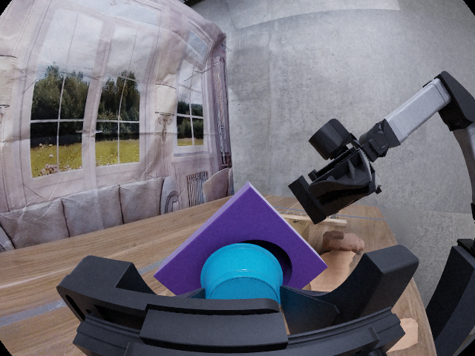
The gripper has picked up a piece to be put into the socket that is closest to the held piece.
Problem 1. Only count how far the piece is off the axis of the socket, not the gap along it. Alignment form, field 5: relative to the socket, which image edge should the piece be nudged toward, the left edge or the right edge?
Right edge
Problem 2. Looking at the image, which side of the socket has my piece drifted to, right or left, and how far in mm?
Left, 11.1 mm
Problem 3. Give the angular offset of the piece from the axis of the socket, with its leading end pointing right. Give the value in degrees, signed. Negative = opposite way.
-1
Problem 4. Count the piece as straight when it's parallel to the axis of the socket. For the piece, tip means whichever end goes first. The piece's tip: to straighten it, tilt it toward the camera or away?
Toward, by 7°.
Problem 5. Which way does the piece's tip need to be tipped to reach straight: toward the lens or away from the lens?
Toward the lens, by 7°.
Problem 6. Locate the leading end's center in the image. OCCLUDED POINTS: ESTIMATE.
(241, 280)
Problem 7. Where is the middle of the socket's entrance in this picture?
(253, 274)
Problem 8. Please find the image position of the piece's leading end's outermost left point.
(201, 282)
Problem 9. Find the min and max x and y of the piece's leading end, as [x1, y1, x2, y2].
[201, 242, 282, 311]
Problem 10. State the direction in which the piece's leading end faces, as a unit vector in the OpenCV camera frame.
[-0.01, 0.01, 1.00]
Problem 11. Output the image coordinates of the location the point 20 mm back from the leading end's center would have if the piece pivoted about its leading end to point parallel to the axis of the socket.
(242, 294)
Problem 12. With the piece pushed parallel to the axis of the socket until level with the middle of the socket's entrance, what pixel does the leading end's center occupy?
(241, 275)
